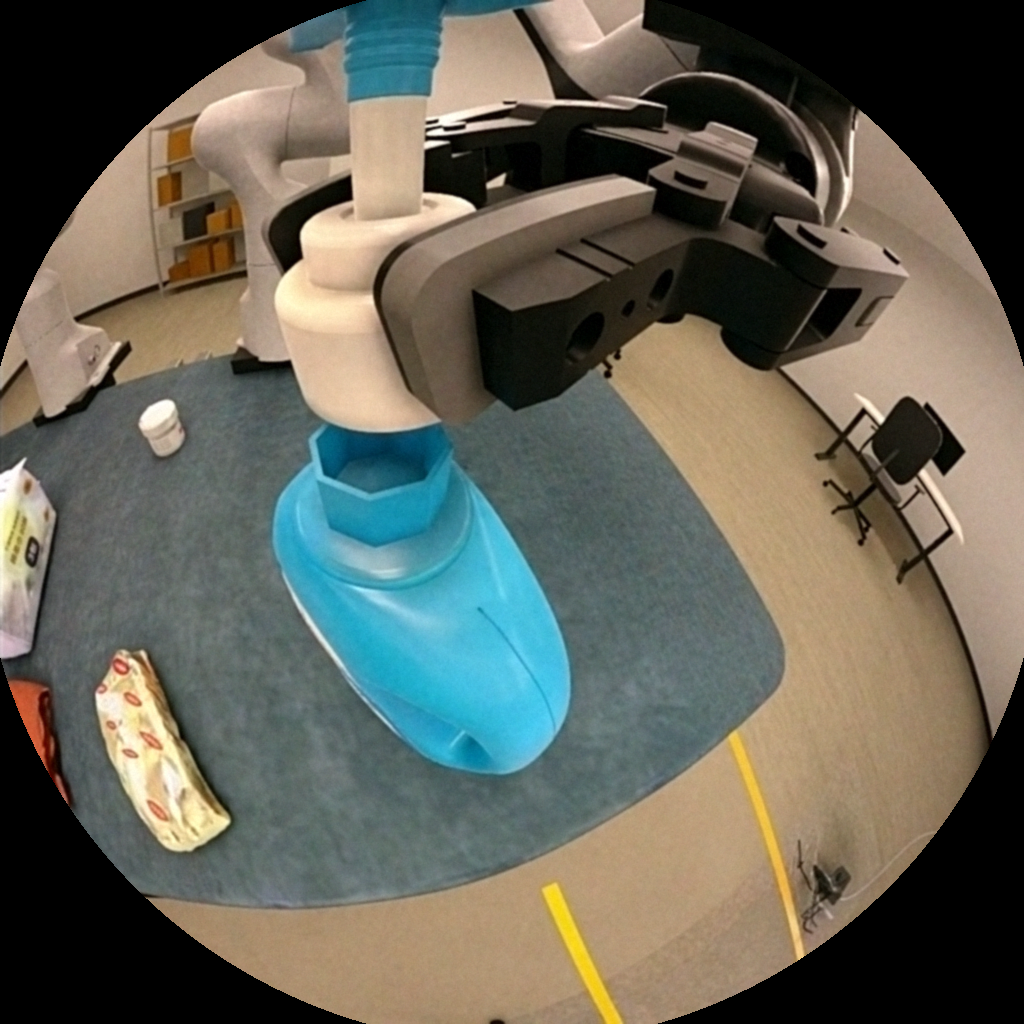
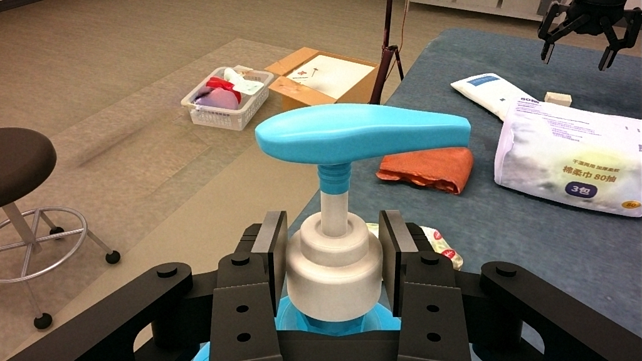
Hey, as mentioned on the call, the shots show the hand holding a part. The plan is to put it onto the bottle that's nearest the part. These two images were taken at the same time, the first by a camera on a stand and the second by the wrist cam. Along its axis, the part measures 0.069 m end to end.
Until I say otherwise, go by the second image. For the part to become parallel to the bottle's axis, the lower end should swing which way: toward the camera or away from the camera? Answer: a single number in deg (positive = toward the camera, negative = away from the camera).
-10
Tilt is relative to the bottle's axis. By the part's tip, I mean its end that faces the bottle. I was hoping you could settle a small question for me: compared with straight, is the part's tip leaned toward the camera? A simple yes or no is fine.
Yes
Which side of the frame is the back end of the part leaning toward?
Left
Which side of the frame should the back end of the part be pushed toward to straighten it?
Right
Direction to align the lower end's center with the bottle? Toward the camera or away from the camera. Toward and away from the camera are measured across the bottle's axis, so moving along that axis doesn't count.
away
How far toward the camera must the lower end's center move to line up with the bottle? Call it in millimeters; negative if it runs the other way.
-4.3
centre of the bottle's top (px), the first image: (379, 442)
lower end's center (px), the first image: (399, 357)
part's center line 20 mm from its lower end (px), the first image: (390, 252)
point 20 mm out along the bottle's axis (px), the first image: (378, 353)
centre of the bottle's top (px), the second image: (332, 303)
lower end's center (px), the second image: (334, 285)
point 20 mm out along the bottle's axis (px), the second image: (333, 272)
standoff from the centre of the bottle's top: 17.8 mm
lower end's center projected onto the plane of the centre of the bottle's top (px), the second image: (332, 312)
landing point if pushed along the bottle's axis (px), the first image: (396, 433)
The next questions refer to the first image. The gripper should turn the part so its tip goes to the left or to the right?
So the tip goes to the left.
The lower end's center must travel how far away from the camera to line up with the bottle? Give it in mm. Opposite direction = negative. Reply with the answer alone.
-2.5
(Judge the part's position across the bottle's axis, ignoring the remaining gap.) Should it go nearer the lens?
Yes
